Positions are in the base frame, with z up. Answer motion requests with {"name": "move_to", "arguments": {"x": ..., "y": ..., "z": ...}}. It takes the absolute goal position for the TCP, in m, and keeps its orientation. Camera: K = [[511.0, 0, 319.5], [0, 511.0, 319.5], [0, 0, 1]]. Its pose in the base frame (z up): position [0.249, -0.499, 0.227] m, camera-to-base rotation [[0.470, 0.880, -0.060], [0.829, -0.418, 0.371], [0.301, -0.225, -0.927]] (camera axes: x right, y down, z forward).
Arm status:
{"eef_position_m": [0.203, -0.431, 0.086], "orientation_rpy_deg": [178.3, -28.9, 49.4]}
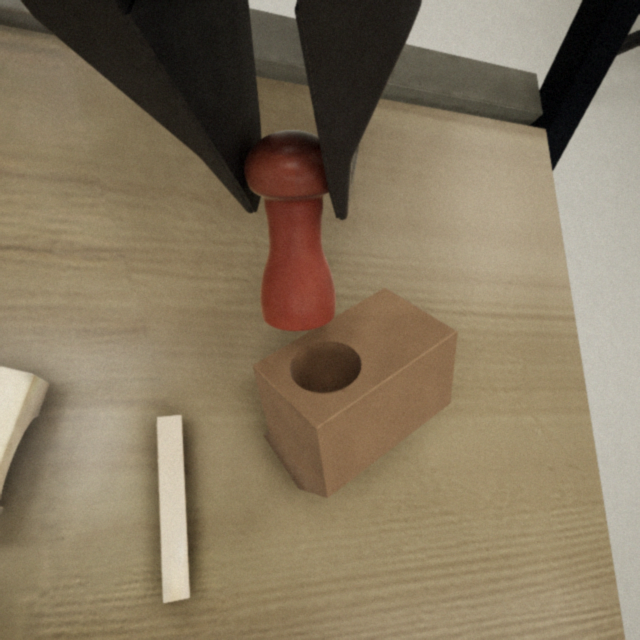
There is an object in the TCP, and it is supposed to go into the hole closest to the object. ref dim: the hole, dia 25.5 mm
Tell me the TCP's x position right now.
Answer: 0.203

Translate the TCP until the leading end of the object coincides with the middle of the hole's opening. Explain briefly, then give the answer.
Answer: Now at [0.203, -0.431, 0.086]
Move by [0.019, 0.004, -0.013]
x: 0.203 + 0.019 = 0.222
y: -0.431 + 0.004 = -0.427
z: 0.086 - 0.013 = 0.073
Final answer: {"name": "move_to", "arguments": {"x": 0.222, "y": -0.427, "z": 0.073}}

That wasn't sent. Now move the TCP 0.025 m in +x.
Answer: {"name": "move_to", "arguments": {"x": 0.228, "y": -0.431, "z": 0.086}}
